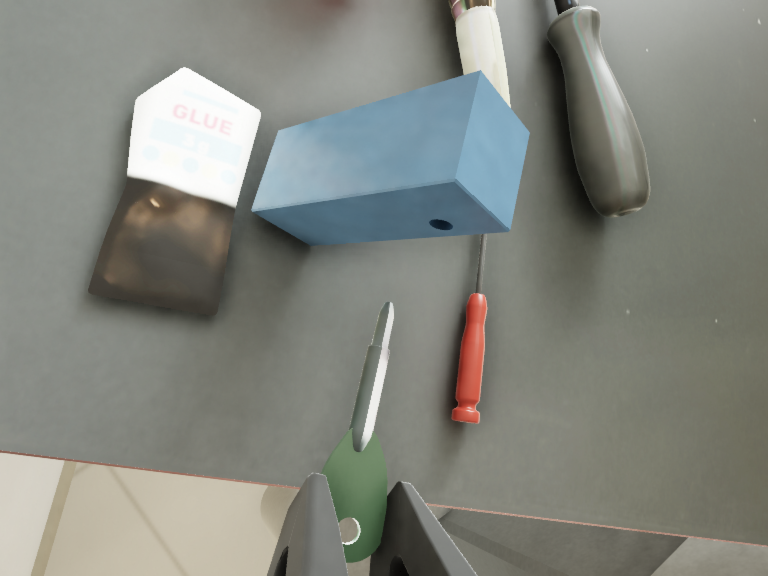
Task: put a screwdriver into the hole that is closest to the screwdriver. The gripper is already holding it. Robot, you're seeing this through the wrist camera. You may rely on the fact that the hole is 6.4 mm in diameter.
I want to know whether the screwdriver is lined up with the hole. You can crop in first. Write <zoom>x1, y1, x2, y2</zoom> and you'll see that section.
<zoom>260, 140, 550, 430</zoom>
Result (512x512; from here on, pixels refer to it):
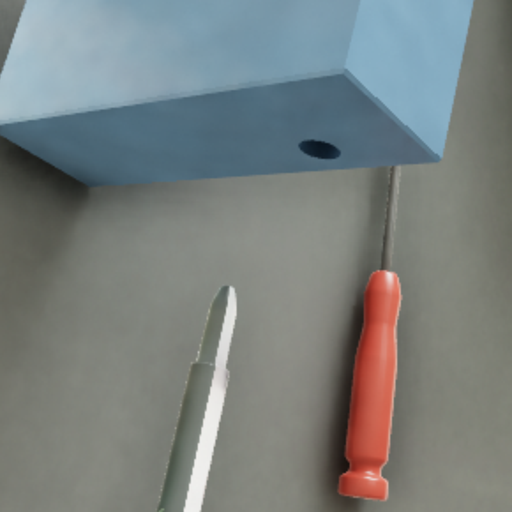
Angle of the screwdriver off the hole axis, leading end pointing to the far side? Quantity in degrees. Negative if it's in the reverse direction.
5
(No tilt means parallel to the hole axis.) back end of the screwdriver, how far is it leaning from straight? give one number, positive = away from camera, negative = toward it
-5°
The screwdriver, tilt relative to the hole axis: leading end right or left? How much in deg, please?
left, 2°
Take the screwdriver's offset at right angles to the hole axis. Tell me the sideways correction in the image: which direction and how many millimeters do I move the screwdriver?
Right, 8.3 mm
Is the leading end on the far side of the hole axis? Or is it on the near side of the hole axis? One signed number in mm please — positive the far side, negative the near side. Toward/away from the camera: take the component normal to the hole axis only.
1.8
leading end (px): [228, 286]
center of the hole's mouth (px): [319, 149]
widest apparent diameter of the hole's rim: 43 px
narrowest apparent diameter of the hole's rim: 17 px
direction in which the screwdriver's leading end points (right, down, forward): [0.21, -0.91, 0.36]
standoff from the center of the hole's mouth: 23.6 mm
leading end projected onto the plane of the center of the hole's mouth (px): [265, 141]
